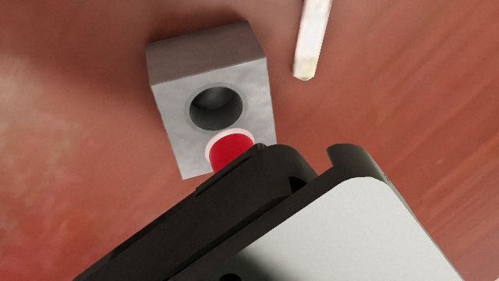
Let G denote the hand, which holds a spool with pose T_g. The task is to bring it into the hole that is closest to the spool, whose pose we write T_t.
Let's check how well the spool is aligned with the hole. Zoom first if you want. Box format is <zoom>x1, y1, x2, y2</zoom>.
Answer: <zoom>160, 60, 310, 210</zoom>
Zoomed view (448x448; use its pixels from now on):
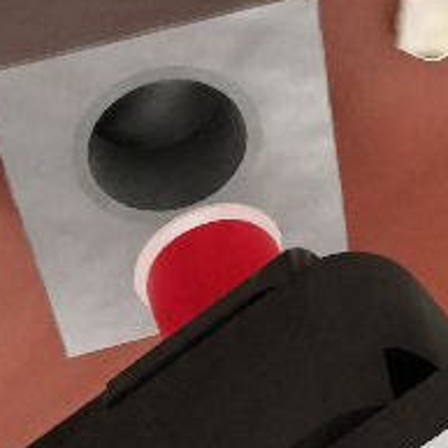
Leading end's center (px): [207, 258]
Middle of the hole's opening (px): [168, 147]
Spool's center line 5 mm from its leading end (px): [217, 283]
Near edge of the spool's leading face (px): [192, 208]
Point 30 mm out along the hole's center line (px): [207, 277]
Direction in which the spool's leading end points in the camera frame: [-0.34, -0.70, 0.63]
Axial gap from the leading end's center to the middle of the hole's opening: 18.3 mm
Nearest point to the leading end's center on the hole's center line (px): [191, 223]
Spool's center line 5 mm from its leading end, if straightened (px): [213, 281]
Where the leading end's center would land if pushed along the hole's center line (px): [183, 182]

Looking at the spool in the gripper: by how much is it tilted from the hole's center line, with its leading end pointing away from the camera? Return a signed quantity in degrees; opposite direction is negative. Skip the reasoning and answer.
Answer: -7

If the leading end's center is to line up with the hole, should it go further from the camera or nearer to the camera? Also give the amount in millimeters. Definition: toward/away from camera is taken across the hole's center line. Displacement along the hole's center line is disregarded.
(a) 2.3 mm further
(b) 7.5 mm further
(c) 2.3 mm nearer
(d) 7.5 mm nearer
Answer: d

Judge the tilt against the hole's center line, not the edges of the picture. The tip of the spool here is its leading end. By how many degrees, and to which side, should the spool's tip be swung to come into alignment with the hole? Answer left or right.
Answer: 5 degrees, right

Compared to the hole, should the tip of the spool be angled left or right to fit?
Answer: Right.
